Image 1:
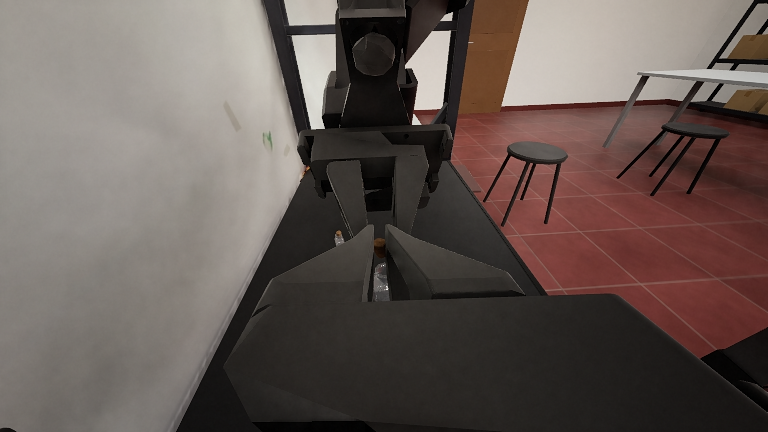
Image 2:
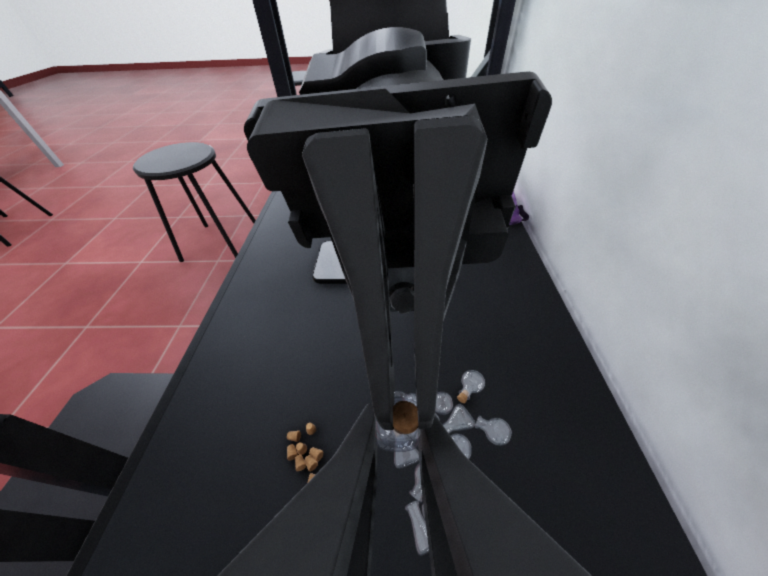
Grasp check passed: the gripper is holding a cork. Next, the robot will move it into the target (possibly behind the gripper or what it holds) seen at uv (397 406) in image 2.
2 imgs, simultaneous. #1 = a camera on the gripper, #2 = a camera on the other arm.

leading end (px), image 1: (381, 255)
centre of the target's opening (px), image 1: (384, 269)
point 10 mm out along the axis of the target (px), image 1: (383, 256)
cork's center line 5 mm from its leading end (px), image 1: (380, 249)
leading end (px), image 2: (401, 424)
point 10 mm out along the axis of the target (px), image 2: (397, 392)
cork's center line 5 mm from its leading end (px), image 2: (403, 419)
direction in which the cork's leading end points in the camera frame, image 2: [-0.09, 0.61, 0.79]
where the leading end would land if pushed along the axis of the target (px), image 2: (401, 428)
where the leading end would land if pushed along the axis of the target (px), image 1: (381, 260)
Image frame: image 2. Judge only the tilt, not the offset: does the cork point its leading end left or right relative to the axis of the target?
left
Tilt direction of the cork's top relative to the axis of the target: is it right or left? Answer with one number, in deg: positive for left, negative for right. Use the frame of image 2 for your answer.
-7
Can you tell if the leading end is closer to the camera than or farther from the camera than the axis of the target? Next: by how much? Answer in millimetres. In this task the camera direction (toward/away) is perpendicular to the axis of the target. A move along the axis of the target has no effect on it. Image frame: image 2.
6.5 mm closer
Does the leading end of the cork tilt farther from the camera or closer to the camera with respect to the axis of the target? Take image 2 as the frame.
farther
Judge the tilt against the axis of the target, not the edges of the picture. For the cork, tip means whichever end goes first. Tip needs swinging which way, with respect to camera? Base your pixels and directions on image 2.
Toward the camera.
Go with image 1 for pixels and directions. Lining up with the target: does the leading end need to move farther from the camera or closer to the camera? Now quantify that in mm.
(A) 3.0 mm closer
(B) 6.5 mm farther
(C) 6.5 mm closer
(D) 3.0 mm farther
C
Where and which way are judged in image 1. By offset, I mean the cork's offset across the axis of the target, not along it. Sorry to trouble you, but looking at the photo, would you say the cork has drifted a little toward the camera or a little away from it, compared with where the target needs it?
away
